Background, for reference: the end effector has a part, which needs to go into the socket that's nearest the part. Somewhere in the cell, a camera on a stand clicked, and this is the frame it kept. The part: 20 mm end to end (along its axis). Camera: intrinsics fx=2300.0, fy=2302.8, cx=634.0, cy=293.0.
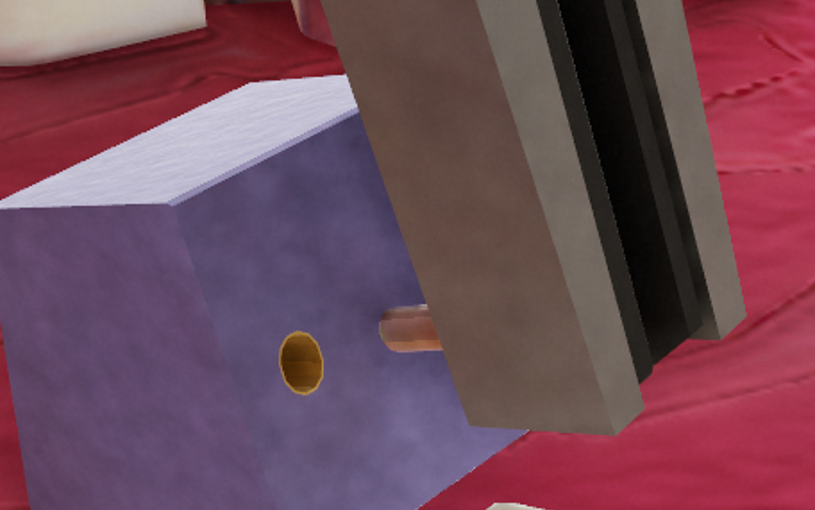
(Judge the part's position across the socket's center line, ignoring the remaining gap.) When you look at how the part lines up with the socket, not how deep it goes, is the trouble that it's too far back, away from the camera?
Yes
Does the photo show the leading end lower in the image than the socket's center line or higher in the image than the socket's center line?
higher
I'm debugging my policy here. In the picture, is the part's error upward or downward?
Upward
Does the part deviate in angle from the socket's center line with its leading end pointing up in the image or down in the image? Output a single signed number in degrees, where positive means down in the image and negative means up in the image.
4.8
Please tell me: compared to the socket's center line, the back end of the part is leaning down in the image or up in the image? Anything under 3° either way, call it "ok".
up
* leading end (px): (389, 330)
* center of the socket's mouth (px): (301, 363)
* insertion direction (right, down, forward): [-0.76, 0.00, 0.65]
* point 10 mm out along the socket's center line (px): (388, 366)
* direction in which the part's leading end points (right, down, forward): [-0.72, 0.08, 0.68]
